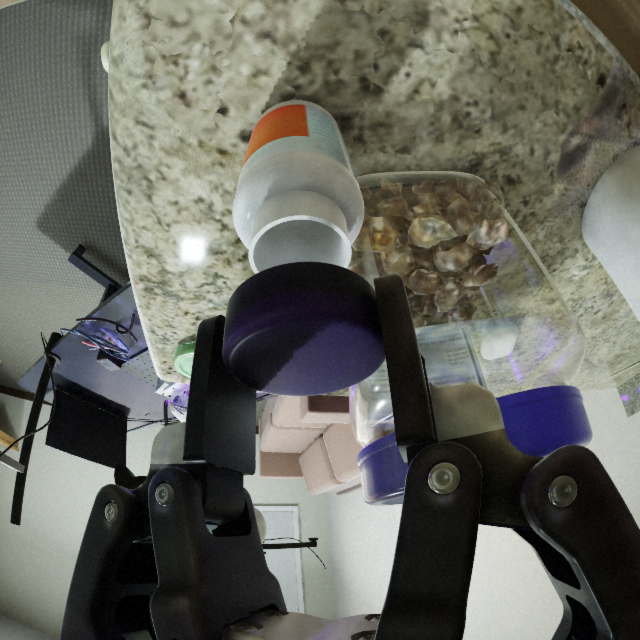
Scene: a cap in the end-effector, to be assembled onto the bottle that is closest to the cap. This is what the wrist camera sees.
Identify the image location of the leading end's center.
[303, 315]

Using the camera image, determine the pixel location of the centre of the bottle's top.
[300, 257]

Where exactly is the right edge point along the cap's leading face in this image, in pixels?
[377, 311]

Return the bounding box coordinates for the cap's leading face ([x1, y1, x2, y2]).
[226, 260, 378, 354]

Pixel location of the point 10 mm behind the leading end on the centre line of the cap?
[305, 348]

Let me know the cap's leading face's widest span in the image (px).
152 px

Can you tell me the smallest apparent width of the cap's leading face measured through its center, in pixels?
93 px

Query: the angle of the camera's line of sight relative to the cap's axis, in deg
53°

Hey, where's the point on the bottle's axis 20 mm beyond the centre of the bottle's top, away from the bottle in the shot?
[302, 304]

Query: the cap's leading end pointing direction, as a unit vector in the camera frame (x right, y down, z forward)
[-0.09, -0.81, 0.59]

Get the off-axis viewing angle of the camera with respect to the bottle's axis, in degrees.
43°

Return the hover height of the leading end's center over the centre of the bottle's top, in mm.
28 mm

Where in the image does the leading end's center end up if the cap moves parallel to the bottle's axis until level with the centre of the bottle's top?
[300, 246]

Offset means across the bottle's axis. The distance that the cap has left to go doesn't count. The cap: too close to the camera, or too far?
Too close

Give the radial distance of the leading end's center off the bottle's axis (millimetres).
5 mm
